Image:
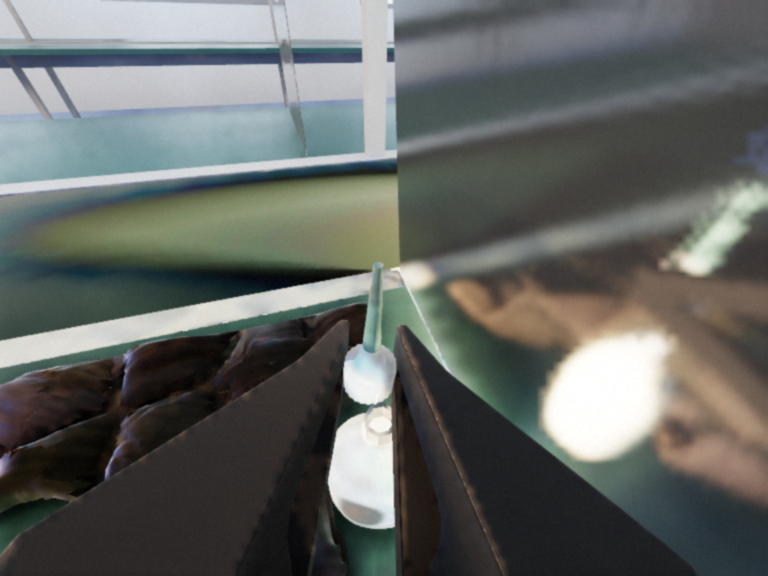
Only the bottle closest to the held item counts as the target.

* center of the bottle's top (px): (380, 419)
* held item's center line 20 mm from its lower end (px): (371, 341)
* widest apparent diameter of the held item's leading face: 51 px
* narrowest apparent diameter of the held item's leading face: 46 px
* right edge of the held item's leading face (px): (394, 381)
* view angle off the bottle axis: 25°
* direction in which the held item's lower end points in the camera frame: [-0.08, 0.74, 0.67]
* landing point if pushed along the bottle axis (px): (369, 412)

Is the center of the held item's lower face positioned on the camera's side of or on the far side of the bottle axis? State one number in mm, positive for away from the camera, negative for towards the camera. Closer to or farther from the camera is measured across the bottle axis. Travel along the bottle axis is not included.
3

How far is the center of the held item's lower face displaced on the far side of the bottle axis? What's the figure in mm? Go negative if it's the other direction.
3

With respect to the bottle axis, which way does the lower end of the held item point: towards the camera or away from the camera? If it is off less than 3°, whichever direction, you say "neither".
neither

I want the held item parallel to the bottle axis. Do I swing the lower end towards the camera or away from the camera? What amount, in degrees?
1° towards

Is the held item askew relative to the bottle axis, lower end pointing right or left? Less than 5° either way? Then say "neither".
neither

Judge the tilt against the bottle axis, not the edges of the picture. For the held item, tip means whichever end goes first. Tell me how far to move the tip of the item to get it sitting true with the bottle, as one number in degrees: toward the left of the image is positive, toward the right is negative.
-4°
